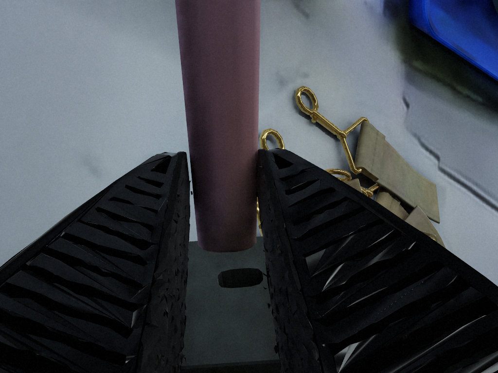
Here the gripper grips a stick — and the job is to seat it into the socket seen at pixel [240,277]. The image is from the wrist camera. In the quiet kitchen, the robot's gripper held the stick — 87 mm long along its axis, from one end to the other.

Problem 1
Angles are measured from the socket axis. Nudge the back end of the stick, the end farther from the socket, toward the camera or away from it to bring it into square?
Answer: Toward the camera

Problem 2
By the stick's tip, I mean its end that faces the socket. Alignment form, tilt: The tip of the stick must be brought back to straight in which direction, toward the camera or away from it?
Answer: The tip must be brought back 2° away from the camera.

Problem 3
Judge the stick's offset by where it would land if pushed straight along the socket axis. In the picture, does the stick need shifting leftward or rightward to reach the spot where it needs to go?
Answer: It needs shifting rightward.

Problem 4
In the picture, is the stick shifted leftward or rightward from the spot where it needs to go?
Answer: It's shifted leftward.

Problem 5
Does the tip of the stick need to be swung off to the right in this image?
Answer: Yes.

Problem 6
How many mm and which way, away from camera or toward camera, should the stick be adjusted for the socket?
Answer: 17 mm away from the camera.
